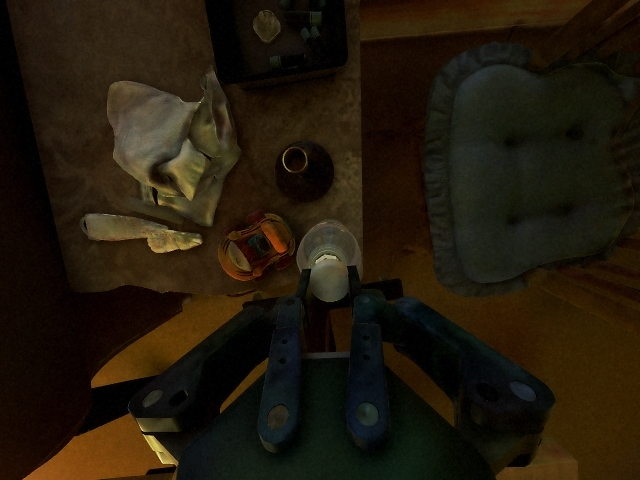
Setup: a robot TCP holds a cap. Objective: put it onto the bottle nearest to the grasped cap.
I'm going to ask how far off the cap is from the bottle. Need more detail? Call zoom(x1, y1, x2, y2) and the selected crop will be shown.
zoom(280, 230, 380, 330)
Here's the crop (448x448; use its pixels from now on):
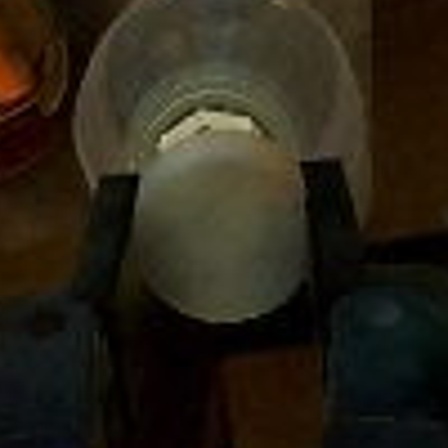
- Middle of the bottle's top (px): [214, 181]
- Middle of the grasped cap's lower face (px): [224, 212]
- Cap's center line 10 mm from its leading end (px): [223, 239]
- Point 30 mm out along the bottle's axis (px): [211, 239]
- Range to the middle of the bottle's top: 17.4 cm
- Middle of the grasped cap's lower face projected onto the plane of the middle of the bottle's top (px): [224, 183]
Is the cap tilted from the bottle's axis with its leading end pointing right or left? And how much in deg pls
0°
